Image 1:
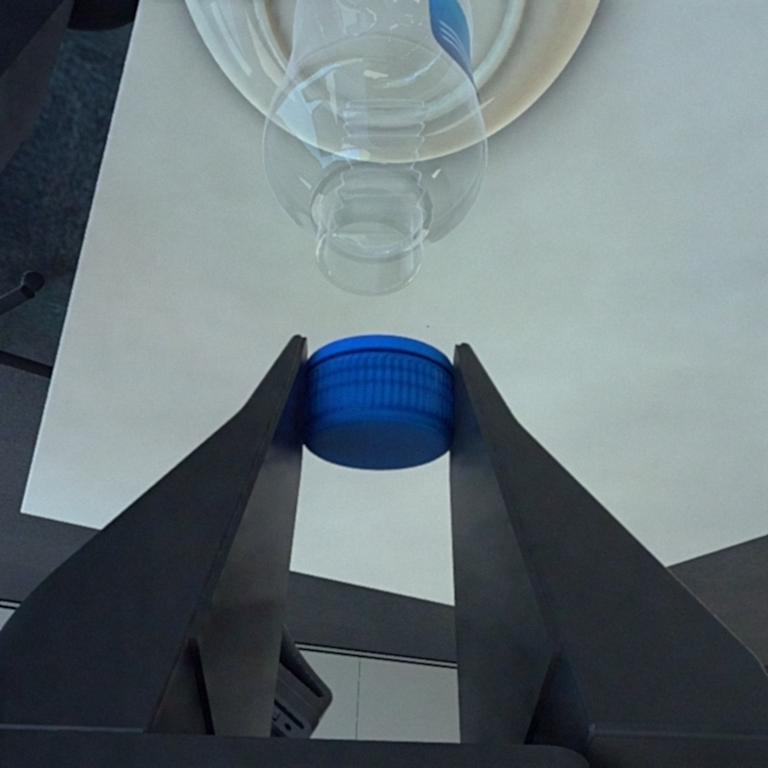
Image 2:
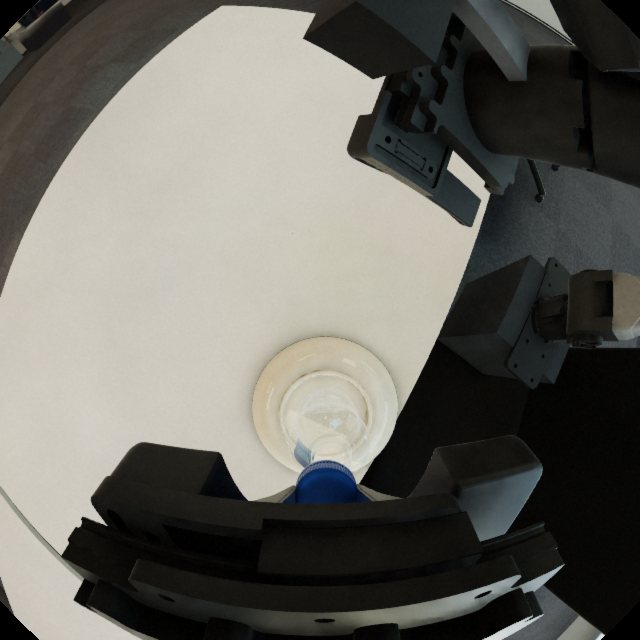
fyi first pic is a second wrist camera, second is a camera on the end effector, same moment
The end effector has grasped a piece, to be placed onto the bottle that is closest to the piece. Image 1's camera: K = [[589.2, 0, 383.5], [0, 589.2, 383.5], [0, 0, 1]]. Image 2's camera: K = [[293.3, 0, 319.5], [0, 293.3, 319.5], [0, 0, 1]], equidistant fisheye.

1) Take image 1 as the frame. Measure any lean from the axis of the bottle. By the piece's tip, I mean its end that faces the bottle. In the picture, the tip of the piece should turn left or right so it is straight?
right
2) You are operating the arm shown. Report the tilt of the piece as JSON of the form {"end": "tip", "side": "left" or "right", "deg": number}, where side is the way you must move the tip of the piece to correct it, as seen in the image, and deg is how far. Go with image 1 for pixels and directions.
{"end": "tip", "side": "right", "deg": 2}
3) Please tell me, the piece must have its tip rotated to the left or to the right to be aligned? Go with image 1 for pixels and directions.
To the right.
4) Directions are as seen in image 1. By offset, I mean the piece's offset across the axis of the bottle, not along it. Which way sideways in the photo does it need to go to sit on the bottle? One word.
left
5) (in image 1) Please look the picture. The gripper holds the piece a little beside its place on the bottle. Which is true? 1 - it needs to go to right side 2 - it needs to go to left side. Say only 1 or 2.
2
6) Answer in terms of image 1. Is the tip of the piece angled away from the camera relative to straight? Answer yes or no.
no
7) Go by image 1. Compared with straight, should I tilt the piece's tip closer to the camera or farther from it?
Farther from the camera.
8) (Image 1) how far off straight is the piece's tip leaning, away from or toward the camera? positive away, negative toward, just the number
-8°
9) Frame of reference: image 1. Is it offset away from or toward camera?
Away
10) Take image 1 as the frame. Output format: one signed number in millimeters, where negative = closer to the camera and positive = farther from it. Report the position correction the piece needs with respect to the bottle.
-0.9
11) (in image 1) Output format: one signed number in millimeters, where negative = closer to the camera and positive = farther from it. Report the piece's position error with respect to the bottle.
0.9
